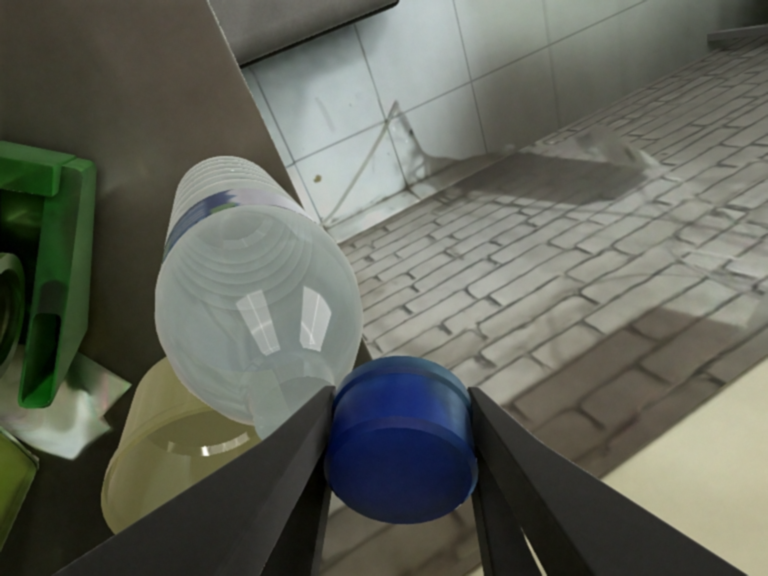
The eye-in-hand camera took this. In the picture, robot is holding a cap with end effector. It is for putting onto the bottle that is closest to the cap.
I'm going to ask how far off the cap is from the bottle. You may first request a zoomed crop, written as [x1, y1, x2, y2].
[190, 226, 540, 576]
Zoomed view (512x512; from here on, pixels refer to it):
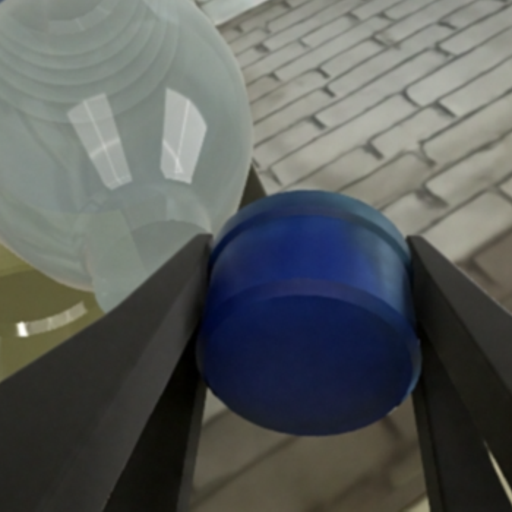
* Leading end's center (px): (310, 272)
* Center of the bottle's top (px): (160, 275)
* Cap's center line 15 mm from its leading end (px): (307, 342)
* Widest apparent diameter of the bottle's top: 134 px
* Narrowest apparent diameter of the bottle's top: 98 px
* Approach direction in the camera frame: [-0.38, -0.37, 0.85]
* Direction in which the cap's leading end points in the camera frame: [0.06, -0.46, 0.88]
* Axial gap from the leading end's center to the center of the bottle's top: 24.0 mm
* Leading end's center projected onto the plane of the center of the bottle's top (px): (262, 200)
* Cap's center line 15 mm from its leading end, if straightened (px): (350, 332)

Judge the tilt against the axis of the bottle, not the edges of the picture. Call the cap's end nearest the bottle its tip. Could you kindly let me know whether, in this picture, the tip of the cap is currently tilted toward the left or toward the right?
The tip is tilted toward the right.

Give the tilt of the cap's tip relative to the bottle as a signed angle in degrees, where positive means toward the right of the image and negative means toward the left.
+25°

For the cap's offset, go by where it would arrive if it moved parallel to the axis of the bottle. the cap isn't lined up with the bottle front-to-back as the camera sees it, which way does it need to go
back, away from the camera

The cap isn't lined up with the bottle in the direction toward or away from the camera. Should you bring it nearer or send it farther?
Farther

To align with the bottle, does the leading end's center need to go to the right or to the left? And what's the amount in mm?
Left, 25.0 mm

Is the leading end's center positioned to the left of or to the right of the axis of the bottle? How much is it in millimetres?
Right, 25.0 mm
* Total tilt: 26°
